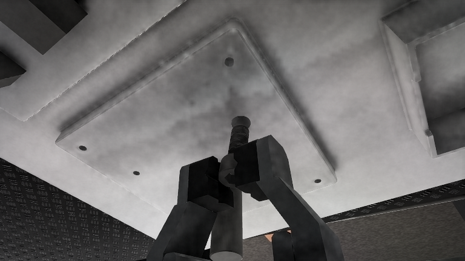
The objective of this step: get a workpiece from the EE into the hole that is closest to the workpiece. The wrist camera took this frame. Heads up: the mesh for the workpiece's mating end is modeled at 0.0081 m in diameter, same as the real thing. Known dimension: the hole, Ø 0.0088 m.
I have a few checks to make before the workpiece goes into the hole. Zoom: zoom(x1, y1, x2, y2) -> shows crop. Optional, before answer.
zoom(190, 80, 290, 180)
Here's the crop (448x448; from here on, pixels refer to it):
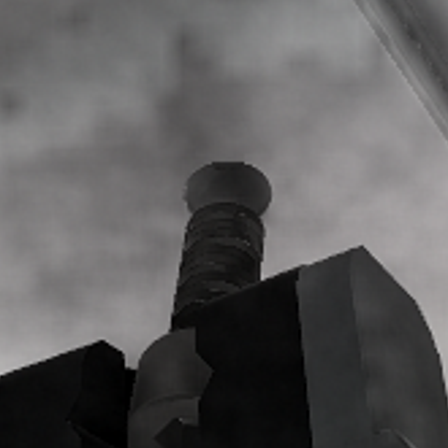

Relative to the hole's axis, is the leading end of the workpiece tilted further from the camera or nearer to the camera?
further

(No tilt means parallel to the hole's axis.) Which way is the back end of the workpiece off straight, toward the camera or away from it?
Toward the camera, by 3°.

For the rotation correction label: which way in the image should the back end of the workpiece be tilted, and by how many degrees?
Right, 5°

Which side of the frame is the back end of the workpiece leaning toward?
Left

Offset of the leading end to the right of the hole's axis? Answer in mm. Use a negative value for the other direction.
-0.2

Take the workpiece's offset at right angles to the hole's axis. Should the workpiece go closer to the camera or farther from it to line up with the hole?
Closer

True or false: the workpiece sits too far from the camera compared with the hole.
True

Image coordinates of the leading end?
(225, 229)

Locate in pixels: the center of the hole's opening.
(227, 195)

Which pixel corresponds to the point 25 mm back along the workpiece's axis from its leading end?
(202, 413)

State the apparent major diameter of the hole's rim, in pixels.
86 px

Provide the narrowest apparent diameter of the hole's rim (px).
64 px

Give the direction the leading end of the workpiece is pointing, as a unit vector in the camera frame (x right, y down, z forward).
[0.11, -0.65, 0.75]

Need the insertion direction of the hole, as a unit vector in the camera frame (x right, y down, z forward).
[0.01, -0.69, 0.72]

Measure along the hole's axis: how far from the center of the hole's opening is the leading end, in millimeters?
1.4 mm

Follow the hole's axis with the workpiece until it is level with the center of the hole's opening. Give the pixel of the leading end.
(225, 219)

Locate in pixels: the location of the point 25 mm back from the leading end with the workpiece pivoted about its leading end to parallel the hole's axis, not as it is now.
(227, 422)
